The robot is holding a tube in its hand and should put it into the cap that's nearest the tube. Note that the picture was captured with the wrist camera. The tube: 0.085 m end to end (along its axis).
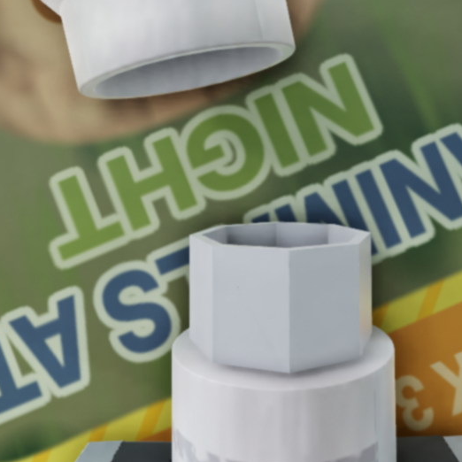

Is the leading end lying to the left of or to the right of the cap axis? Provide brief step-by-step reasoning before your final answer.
Leading end at (281, 233), cap at (191, 74)
Gap along the axis ≈ 23.3 mm
Pushed straight in, it lands at (243, 62)
Its miss has a component of 53.1 px right
Scale that way ≈ 7.49 px/mm
Offset = 53.1 / 7.49 = 7.1 mm
So: Right

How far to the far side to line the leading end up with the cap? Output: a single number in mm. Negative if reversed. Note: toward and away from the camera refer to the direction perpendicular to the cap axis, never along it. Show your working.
Leading end at (281, 233), cap at (191, 74)
Gap along the axis ≈ 23.3 mm
Pushed straight in, it lands at (243, 62)
Its miss has a component of 1.1 px to the near side
Scale that way ≈ 1.29 px/mm
Offset = 1.1 / 1.29 = 0.9 mm
So: 0.9

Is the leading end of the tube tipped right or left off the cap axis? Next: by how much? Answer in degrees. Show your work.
Leading end at (281, 233)
20 mm back along its center line: (282, 386)
If it were straight, that would be at (314, 382)
The difference has a component of 31.9 px left
At about 7.64 px/mm, that's 31.9 / 7.64 = 4.2 mm
Its rear end leans asin(4.2 / 20) = 12° that way, so its leading end points right
So: Right, 12°

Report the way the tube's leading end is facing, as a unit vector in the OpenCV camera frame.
[-0.01, -1.00, 0.04]

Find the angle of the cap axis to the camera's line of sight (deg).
80°
